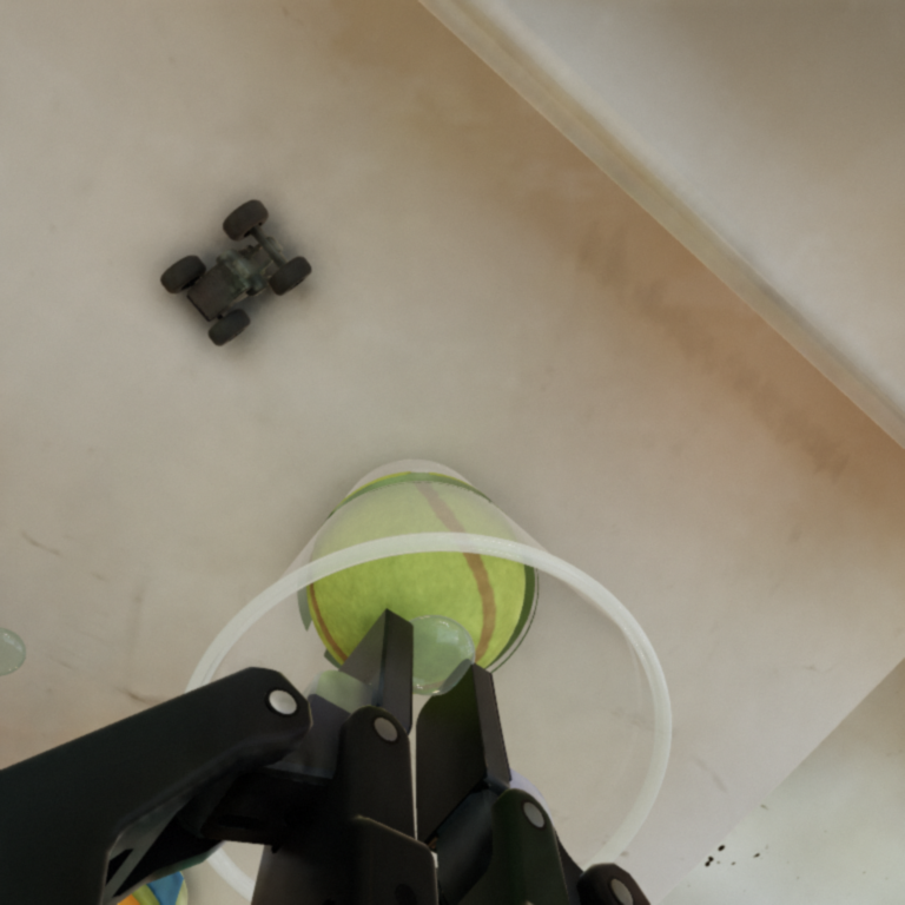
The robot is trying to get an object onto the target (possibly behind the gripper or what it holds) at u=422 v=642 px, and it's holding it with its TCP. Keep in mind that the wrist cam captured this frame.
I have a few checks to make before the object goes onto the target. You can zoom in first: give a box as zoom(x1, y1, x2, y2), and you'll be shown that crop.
zoom(350, 560, 480, 690)
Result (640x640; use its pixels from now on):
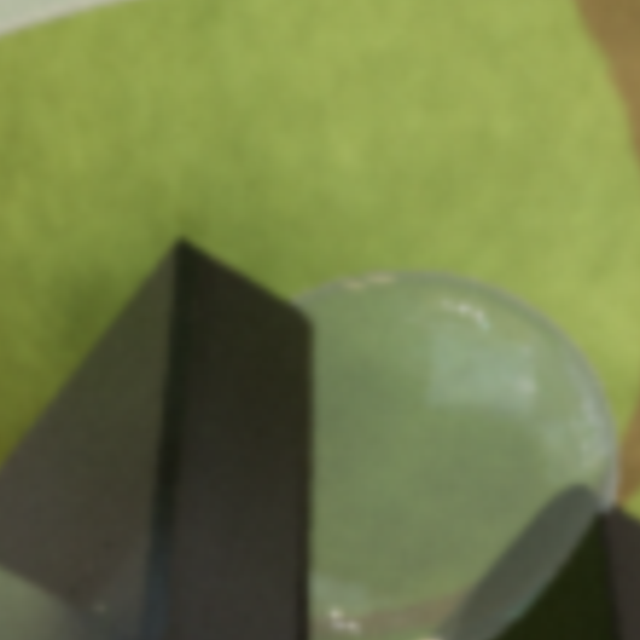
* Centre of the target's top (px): [358, 403]
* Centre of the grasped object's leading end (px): [400, 433]
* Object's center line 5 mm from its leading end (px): [403, 494]
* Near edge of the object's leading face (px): [382, 254]
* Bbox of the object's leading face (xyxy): [197, 255, 601, 607]
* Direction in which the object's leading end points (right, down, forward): [-0.06, -0.27, 0.96]
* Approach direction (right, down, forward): [-0.10, -0.30, 0.95]
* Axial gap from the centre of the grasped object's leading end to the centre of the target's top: 6 mm
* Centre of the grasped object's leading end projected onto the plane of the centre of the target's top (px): [392, 364]
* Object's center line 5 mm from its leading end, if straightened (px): [407, 496]
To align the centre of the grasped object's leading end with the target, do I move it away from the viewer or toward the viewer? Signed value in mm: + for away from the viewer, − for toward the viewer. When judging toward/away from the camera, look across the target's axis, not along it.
2
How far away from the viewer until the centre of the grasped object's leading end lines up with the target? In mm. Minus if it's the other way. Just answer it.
2
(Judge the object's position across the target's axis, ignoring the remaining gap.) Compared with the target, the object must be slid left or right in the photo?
Left
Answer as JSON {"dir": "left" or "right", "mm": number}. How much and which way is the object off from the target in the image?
{"dir": "right", "mm": 2}
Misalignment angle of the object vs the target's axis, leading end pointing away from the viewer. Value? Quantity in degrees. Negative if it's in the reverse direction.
1.9
